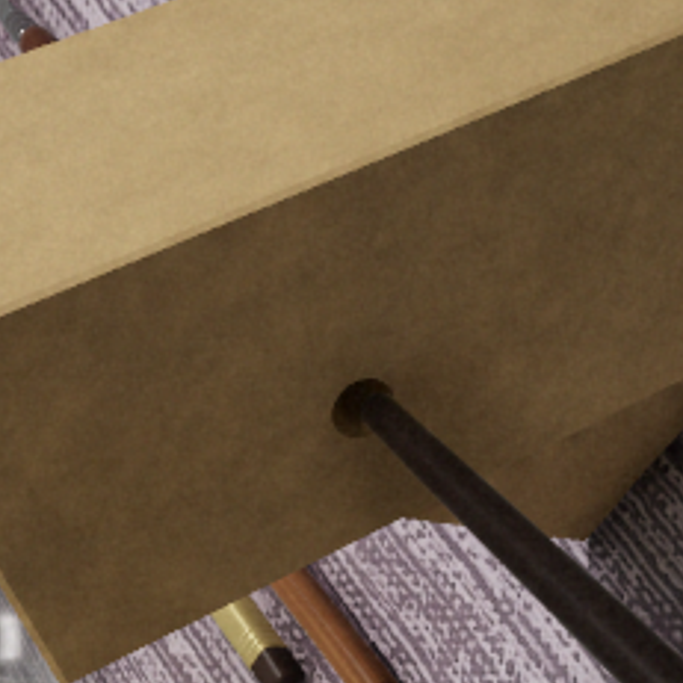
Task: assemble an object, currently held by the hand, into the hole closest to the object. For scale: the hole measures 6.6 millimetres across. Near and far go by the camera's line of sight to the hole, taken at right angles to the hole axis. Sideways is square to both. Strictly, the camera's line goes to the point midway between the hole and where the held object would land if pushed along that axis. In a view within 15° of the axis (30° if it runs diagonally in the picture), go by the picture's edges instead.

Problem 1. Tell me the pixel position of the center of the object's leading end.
(373, 406)
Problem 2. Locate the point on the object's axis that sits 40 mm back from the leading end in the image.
(615, 637)
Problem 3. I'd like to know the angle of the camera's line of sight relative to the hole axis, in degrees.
40°
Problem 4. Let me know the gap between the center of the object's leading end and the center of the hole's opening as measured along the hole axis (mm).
1.3 mm
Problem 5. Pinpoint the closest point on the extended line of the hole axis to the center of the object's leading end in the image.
(369, 415)
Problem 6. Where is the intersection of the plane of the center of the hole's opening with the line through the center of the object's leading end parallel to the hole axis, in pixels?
(367, 399)
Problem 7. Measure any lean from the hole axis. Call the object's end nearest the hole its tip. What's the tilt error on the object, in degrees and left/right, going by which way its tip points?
3° left
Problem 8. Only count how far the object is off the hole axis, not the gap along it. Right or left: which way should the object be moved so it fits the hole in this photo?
left
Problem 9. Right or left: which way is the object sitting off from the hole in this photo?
right
